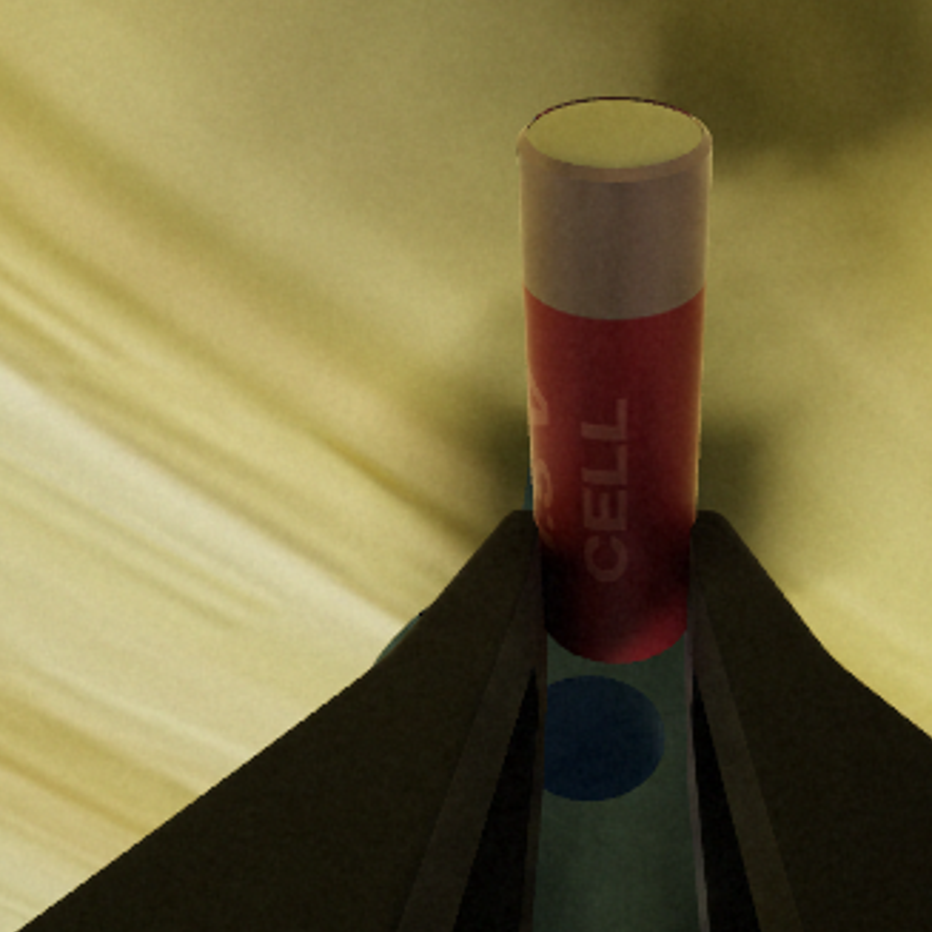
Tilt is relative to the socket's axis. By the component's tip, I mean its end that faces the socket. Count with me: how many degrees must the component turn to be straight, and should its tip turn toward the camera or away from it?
6 degrees, away from the camera.
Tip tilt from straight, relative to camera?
6° toward the camera.
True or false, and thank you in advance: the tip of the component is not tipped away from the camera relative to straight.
True
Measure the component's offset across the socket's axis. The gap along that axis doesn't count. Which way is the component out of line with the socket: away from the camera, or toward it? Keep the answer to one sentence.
It is out of line toward the camera.
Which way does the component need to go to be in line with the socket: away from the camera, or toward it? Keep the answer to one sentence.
It needs to go away from the camera.
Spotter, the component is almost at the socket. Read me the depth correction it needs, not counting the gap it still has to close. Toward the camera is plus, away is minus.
-2.1 mm
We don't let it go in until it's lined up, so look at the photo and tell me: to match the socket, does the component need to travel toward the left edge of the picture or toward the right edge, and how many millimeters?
Toward the left edge, 3.0 mm
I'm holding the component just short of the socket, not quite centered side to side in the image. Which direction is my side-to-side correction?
Leftward.
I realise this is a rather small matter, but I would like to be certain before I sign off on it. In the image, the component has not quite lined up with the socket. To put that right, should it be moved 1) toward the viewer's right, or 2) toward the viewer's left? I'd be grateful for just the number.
2
